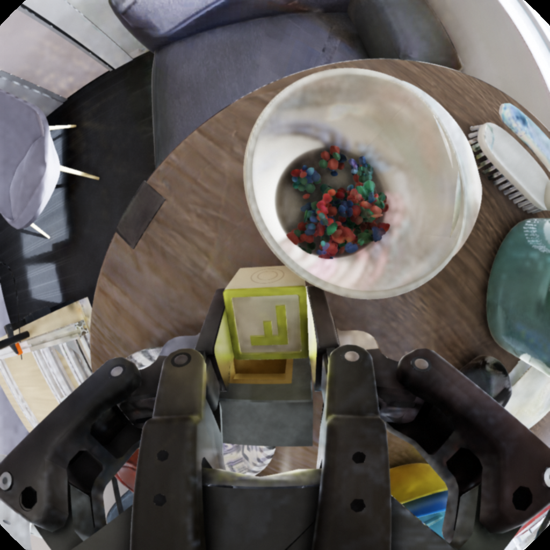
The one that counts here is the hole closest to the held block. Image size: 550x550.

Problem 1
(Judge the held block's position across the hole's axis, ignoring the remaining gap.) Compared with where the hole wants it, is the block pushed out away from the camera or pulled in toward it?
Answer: Pulled in
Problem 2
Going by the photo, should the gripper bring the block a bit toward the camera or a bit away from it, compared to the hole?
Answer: A bit away from the camera, 3.3 mm.
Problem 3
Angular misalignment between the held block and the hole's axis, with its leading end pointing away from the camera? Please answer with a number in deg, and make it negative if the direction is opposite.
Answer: 6
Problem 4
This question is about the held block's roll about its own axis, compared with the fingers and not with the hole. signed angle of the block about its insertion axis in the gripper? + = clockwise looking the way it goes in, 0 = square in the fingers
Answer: +3°
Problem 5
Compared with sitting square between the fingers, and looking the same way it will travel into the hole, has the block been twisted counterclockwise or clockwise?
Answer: clockwise
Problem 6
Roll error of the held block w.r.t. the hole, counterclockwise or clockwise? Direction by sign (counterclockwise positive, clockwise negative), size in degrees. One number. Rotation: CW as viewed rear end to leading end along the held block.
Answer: 2
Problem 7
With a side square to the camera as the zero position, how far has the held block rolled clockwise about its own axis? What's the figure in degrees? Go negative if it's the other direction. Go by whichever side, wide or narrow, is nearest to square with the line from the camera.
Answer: 6
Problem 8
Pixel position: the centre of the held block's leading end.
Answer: [273, 339]
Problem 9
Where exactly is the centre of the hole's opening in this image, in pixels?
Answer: [254, 360]
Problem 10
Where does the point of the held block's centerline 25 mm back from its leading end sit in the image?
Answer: [269, 284]
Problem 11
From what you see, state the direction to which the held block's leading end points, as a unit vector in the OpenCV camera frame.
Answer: [0.07, 0.96, 0.28]
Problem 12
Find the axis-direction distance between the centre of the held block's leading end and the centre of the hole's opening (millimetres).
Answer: 11.4 mm
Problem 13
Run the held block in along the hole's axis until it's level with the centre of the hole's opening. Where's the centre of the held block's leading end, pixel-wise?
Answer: [275, 362]
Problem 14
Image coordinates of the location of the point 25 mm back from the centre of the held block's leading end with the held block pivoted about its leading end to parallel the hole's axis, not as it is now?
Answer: [269, 283]
